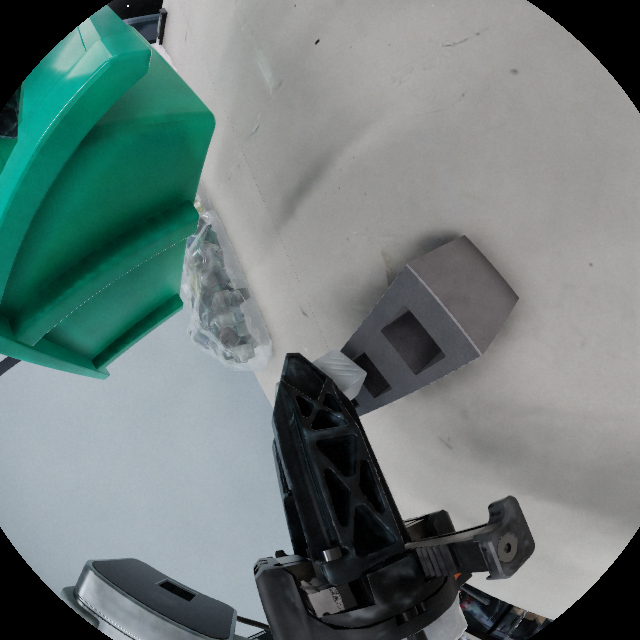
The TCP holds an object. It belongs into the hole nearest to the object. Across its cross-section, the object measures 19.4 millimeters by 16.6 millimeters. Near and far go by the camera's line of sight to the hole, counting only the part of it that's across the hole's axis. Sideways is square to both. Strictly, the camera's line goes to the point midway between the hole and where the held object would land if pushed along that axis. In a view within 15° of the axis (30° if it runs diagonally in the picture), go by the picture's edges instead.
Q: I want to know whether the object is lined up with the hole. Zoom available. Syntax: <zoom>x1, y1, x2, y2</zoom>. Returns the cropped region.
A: <zoom>300, 300, 410, 410</zoom>
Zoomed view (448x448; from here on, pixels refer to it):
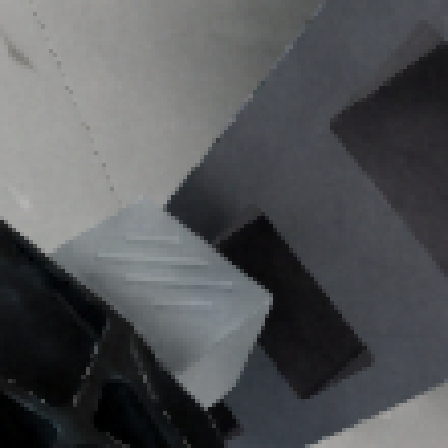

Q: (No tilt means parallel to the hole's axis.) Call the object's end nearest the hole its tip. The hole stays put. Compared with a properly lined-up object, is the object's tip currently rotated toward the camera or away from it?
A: The tip is rotated 11° away from the camera.

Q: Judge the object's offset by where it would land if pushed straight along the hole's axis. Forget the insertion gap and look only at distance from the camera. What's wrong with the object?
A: Too far from the camera.

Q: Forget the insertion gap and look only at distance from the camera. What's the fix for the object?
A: Move it toward the camera.

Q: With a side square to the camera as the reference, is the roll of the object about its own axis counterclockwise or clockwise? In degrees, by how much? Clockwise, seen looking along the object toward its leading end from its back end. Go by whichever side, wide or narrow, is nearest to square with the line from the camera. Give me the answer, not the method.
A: counterclockwise, 23°

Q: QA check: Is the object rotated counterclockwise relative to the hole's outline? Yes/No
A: Yes

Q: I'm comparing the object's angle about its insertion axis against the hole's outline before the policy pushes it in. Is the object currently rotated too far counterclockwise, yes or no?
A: Yes.
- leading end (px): (192, 291)
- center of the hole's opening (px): (280, 307)
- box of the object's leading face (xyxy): [118, 190, 278, 386]
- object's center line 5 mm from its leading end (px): (163, 312)
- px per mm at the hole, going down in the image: 9.0
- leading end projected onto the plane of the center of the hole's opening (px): (217, 273)
